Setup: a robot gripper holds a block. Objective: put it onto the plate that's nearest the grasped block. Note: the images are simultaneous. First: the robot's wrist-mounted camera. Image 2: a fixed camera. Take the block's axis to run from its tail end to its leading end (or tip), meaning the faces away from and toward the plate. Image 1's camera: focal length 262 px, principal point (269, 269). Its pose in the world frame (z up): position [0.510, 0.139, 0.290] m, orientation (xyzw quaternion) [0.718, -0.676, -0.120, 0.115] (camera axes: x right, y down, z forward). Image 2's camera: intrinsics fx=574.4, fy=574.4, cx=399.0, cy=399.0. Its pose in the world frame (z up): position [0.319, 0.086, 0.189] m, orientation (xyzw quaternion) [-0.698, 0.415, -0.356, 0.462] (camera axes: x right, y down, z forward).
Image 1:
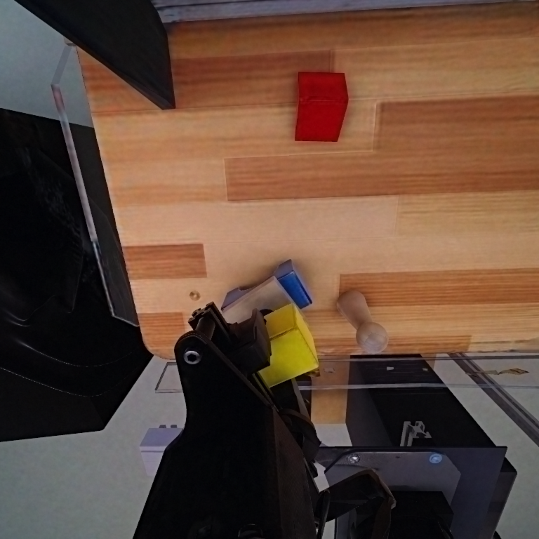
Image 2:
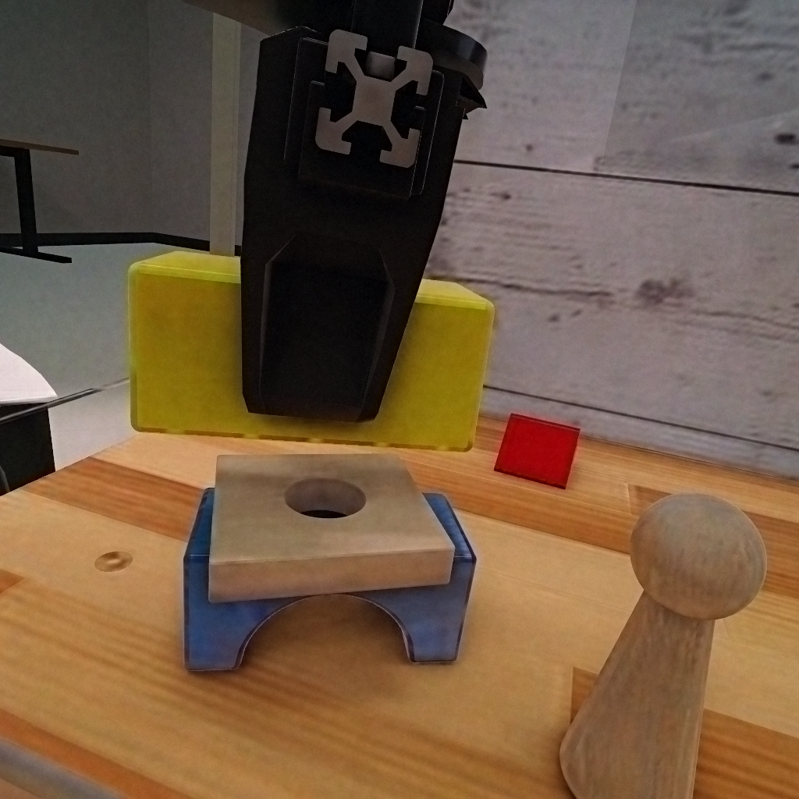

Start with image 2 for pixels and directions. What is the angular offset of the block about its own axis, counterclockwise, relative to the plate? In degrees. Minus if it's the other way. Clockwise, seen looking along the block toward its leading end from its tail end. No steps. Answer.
-8.0
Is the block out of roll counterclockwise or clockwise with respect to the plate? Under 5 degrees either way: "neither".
Clockwise
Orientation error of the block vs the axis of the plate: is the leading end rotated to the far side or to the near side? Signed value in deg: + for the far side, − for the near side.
-1.2
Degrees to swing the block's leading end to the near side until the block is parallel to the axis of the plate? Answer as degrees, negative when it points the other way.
-1.2
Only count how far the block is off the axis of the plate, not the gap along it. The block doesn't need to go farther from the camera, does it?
Yes, it does.
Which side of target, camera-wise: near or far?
Near.
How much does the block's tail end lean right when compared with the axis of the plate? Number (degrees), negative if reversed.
0.6
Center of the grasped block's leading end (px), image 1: (260, 339)
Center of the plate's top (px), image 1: (265, 320)
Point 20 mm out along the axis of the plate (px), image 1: (264, 336)
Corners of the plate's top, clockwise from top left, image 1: (220, 314), (273, 279), (310, 326), (258, 357)
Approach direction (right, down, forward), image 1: [0.02, -0.33, 0.94]
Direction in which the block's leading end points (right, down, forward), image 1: [0.02, -0.30, 0.95]
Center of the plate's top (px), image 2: (323, 495)
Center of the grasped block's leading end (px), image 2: (310, 418)
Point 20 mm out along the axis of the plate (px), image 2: (330, 408)
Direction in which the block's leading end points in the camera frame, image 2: [-0.12, 0.95, 0.30]
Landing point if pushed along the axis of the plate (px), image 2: (305, 498)
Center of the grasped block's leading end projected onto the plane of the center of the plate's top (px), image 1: (261, 324)
